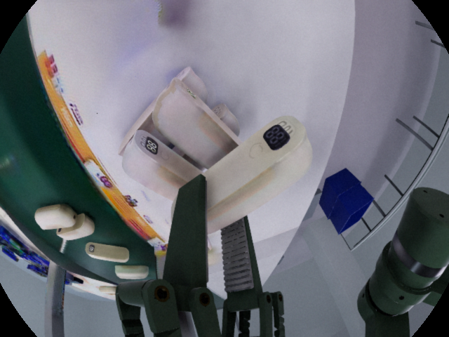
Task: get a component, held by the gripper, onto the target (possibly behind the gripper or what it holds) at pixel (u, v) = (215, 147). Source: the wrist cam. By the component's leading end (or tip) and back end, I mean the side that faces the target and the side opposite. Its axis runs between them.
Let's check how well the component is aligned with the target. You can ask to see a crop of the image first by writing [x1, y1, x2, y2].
[70, 50, 280, 260]
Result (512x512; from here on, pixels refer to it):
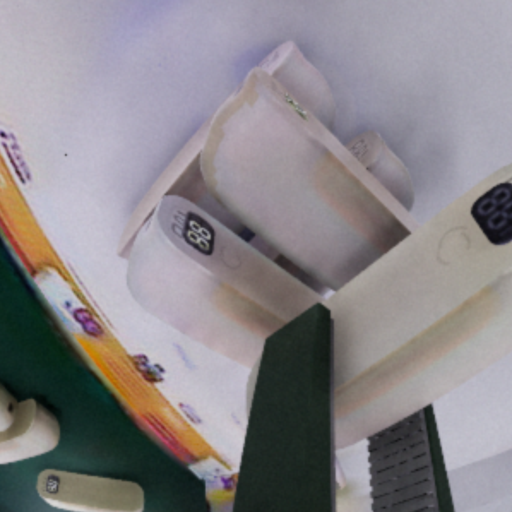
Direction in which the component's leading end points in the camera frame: [-0.19, -0.65, 0.74]
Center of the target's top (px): (354, 237)
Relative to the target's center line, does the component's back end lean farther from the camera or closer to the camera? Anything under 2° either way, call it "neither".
neither
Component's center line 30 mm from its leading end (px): (424, 363)
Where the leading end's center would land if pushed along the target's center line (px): (384, 256)
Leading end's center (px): (398, 288)
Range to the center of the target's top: 13.6 cm
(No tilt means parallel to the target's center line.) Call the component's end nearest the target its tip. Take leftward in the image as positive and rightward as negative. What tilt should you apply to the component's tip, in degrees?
3.2°
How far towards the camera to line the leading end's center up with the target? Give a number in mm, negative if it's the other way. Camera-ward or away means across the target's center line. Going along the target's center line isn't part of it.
+12.2
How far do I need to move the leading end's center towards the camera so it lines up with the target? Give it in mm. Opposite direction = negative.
+12.2
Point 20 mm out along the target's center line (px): (369, 275)
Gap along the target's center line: 17.0 mm
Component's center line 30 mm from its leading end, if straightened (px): (430, 362)
